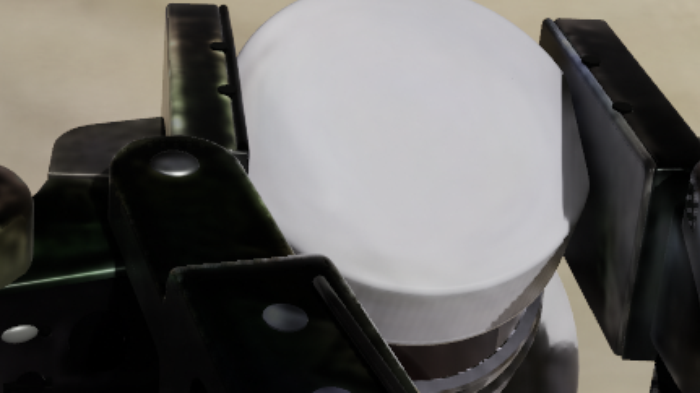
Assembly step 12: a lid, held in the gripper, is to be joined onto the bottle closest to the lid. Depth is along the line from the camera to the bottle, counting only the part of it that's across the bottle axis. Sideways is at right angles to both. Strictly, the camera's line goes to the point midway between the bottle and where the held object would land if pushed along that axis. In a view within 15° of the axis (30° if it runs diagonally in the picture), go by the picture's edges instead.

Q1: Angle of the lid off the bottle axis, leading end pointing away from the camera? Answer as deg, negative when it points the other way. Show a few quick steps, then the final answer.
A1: Leading end at (389, 178)
10 mm back along its center line: (404, 129)
If it were straight, that would be at (403, 136)
The difference has a component of 7.0 px away from the camera
At about 8.09 px/mm, that's 7.0 / 8.09 = 0.9 mm
Its top leans asin(0.9 / 10) = 5° that way, so its leading end points toward the camera
Answer: -5

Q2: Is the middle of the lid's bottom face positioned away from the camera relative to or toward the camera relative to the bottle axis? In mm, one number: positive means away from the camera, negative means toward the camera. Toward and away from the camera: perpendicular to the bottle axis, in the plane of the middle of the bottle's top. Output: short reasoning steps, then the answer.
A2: Leading end at (389, 178), bottle at (397, 248)
Gap along the axis ≈ 12.1 mm
Pushed straight on, it lands at (374, 224)
Its miss has a component of 13.9 px away from the camera
Scale that way ≈ 7.63 px/mm
Offset = 13.9 / 7.63 = 1.8 mm
Answer: 1.8

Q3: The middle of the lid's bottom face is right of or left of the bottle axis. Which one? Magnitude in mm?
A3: left, 3.5 mm

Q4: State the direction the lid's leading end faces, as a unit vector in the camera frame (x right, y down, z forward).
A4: [-0.02, 0.66, 0.75]

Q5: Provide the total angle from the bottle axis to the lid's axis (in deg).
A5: 5 degrees
